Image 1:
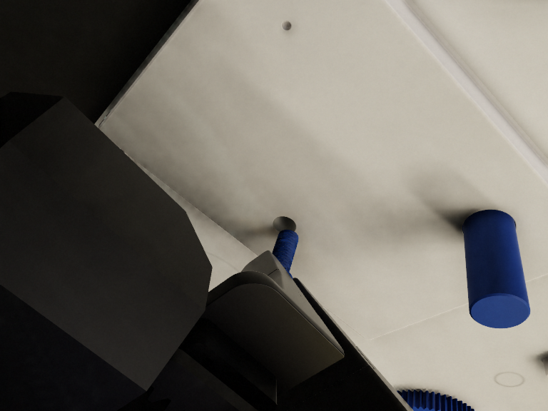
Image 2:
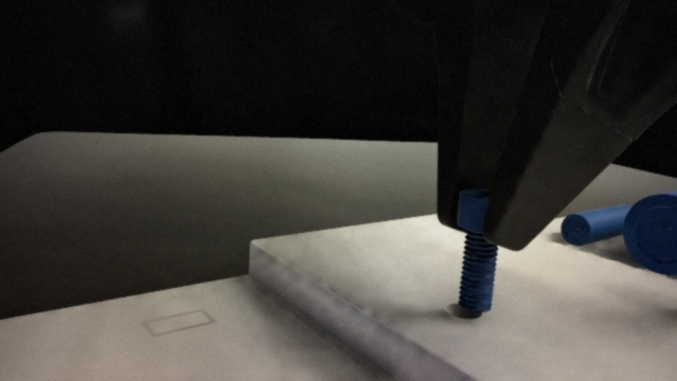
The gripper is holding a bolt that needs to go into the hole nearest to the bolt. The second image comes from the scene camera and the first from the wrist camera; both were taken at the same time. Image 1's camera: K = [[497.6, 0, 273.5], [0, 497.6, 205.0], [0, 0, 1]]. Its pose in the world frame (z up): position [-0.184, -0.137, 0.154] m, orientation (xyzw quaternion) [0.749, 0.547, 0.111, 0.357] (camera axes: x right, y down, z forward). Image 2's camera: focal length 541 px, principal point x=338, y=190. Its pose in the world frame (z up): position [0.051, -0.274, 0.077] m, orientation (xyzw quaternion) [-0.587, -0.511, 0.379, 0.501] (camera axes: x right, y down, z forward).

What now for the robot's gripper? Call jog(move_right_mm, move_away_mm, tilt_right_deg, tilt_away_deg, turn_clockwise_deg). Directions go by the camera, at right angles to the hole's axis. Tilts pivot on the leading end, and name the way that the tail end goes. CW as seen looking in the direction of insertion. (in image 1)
jog(-2.8, -2.5, 1, 1, 0)
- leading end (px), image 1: x=288, y=237
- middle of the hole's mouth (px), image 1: x=284, y=225
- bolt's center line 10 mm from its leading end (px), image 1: x=282, y=255
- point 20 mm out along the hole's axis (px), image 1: x=272, y=263
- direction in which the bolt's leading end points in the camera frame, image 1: [0.24, -0.64, 0.73]
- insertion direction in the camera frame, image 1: [0.22, -0.66, 0.72]
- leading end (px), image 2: x=474, y=306
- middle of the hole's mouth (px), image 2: x=463, y=310
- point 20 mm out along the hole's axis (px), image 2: x=472, y=235
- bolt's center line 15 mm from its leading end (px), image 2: x=480, y=248
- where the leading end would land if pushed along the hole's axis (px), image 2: x=473, y=316
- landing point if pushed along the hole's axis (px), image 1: x=290, y=231
